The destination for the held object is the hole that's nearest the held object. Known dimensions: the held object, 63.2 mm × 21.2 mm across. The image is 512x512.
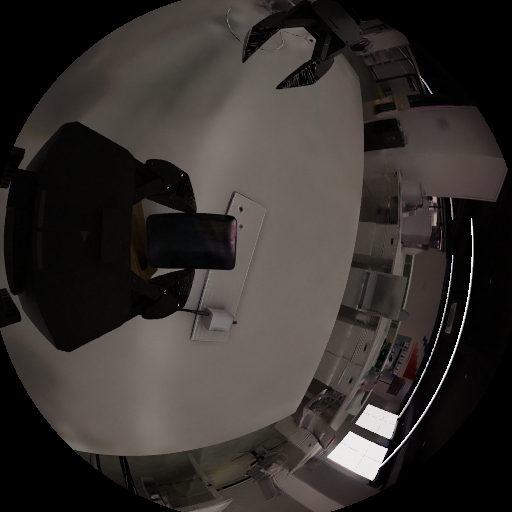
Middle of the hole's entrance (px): (138, 242)
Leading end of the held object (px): (147, 240)
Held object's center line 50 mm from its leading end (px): (188, 241)
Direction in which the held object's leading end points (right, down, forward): [-0.99, -0.03, -0.17]
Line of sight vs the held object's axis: 66 degrees
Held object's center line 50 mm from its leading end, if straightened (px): (187, 230)
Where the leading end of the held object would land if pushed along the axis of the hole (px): (138, 243)
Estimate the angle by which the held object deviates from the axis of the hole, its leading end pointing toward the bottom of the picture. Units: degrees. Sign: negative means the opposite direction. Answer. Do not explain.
-14
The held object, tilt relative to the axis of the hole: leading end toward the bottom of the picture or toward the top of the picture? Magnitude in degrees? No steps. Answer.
Up, 14 degrees
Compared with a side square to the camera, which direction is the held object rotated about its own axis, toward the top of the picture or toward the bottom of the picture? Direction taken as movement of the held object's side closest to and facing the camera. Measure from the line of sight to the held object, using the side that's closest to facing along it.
Down
